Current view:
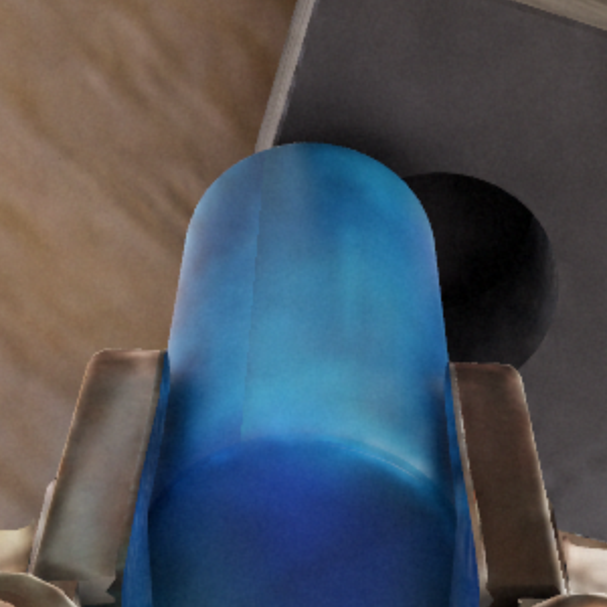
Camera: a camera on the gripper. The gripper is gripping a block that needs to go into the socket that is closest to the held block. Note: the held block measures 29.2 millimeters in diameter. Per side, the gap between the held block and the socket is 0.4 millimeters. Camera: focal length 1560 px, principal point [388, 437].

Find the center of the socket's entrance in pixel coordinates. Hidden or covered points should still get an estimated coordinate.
[436, 291]

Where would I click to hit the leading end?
[310, 256]

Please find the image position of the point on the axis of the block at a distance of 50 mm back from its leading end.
[304, 511]

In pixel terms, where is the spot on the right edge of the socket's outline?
[559, 282]

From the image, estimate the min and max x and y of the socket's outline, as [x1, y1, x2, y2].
[313, 173, 558, 400]

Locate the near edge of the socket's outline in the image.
[430, 172]

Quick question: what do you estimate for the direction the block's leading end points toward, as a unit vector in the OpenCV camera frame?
[-0.03, -0.56, 0.83]

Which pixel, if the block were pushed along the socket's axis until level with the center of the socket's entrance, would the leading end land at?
[310, 245]

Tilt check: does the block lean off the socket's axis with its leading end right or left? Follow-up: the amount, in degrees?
Right, 1°

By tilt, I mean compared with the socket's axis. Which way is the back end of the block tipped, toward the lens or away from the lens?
Away from the lens

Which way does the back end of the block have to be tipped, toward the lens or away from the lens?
Toward the lens

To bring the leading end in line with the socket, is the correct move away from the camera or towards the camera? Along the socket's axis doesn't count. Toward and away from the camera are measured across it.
Away

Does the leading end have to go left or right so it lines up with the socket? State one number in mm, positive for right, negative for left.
15

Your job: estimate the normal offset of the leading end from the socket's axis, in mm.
16 mm
